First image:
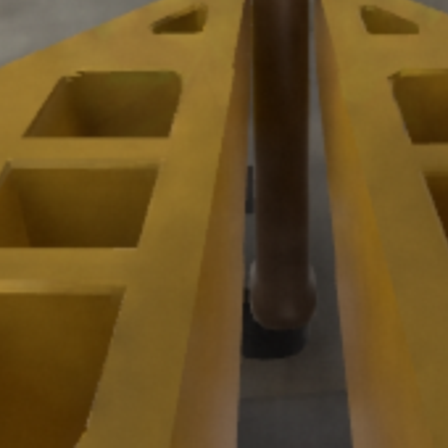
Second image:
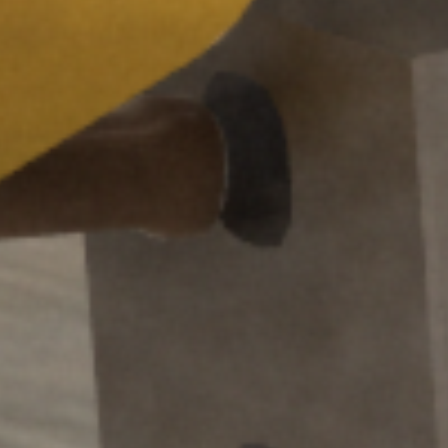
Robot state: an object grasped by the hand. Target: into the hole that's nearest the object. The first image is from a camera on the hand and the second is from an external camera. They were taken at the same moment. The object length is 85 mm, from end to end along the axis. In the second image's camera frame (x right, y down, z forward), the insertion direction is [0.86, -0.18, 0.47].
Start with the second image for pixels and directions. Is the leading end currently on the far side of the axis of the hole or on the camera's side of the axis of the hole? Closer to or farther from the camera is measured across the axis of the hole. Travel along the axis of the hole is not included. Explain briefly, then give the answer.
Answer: The second image: leading end at (201, 163), hole at (246, 160)
The first image: leading end at (282, 303), hole at (268, 320)
Let g be the gap along the axis, d the offset away from the second image's camera, and s the offset downward in the second image
s ≈ -0.3 mm
In the second image it looks 2.6 mm out along the axis: 0.89 g + 0.46 d = 2.6
In the first image it looks 1.8 mm across the axis (right is positive): 0.95 d - 0.31 s = 1.8
Solving: g = 2.0 mm, d = 1.8 mm
Final answer: Far side

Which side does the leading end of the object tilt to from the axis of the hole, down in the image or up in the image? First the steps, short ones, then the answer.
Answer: Leading end at (201, 163)
10 mm back along its center line: (48, 176)
If it were straight, that would be at (49, 194)
The difference has a component of 17.9 px up in the image
At about 17.51 px/mm, that's 17.9 / 17.51 = 1.0 mm
Its rear end leans asin(1.0 / 10) = 6° that way, so its leading end points down in the image
Final answer: Down
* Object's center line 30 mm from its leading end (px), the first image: (280, 87)
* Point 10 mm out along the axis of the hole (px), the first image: (266, 244)
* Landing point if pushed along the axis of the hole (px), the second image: (231, 157)
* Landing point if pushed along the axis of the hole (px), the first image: (283, 317)

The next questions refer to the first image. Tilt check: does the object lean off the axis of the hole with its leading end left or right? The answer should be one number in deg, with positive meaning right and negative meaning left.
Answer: -1

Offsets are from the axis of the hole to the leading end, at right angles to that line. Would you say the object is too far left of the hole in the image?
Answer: No
